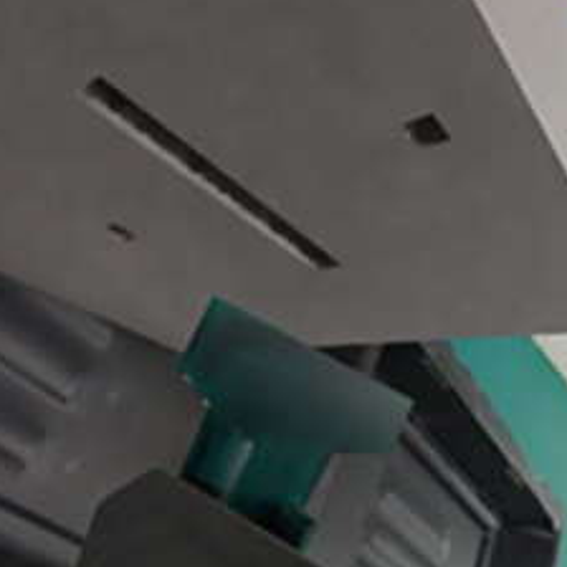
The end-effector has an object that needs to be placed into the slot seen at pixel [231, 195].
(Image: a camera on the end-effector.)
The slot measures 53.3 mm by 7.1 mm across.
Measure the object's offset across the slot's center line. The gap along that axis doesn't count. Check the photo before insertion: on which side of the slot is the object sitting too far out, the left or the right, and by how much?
The right, 22 mm

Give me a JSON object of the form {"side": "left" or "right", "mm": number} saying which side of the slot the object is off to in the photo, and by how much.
{"side": "right", "mm": 22}

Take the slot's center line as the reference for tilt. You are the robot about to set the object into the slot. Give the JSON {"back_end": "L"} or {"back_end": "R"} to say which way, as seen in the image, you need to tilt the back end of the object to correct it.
{"back_end": "R"}

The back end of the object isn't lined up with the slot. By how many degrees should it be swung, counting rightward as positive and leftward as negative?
+12°

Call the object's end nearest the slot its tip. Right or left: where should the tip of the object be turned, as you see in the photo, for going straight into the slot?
left

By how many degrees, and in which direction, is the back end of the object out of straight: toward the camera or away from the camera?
18°, away from the camera

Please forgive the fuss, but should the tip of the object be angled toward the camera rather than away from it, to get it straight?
No

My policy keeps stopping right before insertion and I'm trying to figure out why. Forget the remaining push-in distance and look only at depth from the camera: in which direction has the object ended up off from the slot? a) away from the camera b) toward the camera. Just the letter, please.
a
